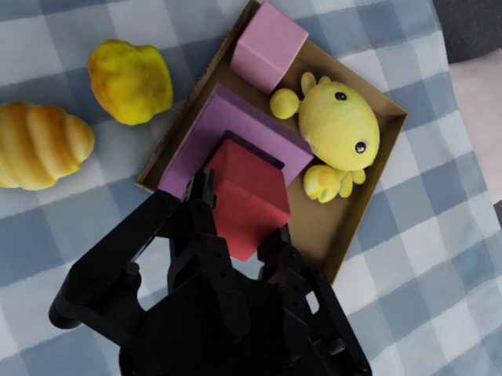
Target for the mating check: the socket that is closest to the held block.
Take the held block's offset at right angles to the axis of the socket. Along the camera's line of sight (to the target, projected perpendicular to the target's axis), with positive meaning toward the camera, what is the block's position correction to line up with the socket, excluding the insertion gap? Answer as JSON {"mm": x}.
{"mm": 3.7}

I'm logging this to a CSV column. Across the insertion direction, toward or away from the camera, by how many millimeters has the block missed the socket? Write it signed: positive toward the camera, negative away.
-3.7

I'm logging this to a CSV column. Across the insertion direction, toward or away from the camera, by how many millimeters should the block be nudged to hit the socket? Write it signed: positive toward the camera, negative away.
3.7
